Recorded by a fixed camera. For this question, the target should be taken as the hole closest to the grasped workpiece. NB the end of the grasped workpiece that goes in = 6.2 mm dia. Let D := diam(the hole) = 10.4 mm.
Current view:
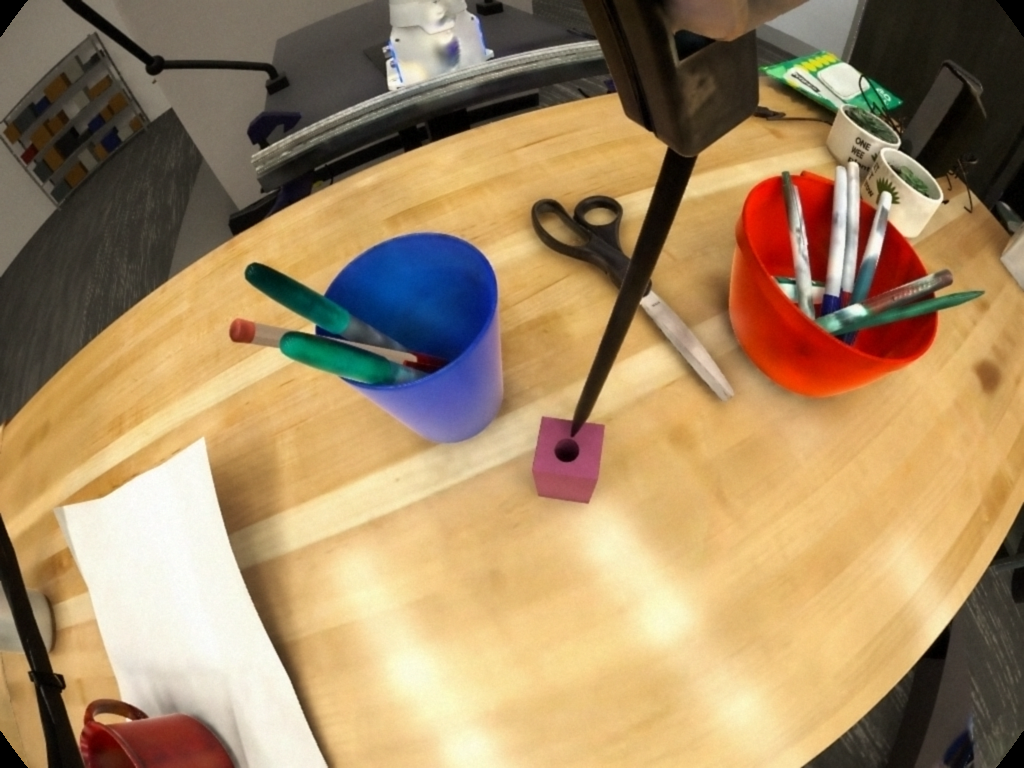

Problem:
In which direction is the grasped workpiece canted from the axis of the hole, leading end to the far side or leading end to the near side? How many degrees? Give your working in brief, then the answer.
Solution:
Leading end at (572, 435)
50 mm back along its center line: (600, 369)
If it were straight, that would be at (576, 384)
The difference has a component of 17.5 px to the far side
At about 2.82 px/mm, that's 17.5 / 2.82 = 6.2 mm
Its top leans asin(6.2 / 50) = 7° that way, so its leading end points to the near side
Final answer: near side, 7°
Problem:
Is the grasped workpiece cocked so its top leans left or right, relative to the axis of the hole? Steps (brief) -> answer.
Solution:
Leading end at (572, 435)
50 mm back along its center line: (600, 369)
If it were straight, that would be at (576, 384)
The difference has a component of 24.3 px right
At about 3.14 px/mm, that's 24.3 / 3.14 = 7.7 mm
Its top leans asin(7.7 / 50) = 9° that way, so its leading end points left
Final answer: right
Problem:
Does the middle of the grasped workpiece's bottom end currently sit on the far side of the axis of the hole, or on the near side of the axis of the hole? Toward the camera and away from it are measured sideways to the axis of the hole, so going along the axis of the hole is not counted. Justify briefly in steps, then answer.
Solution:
Leading end at (572, 435), hole at (566, 450)
Gap along the axis ≈ 0.5 mm
Pushed straight in, it lands at (572, 436)
Its miss has a component of 14.5 px to the far side
Scale that way ≈ 2.27 px/mm
Offset = 14.5 / 2.27 = 6.4 mm
Final answer: far side
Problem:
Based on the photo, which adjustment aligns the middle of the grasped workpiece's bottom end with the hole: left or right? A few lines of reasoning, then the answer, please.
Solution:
Leading end at (572, 435), hole at (566, 450)
Gap along the axis ≈ 0.5 mm
Pushed straight in, it lands at (572, 436)
Its miss has a component of 4.3 px right
Scale that way ≈ 2.38 px/mm
Offset = 4.3 / 2.38 = 1.8 mm
Final answer: left
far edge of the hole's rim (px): (567, 438)
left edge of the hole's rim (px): (554, 449)
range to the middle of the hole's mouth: 17.8 cm
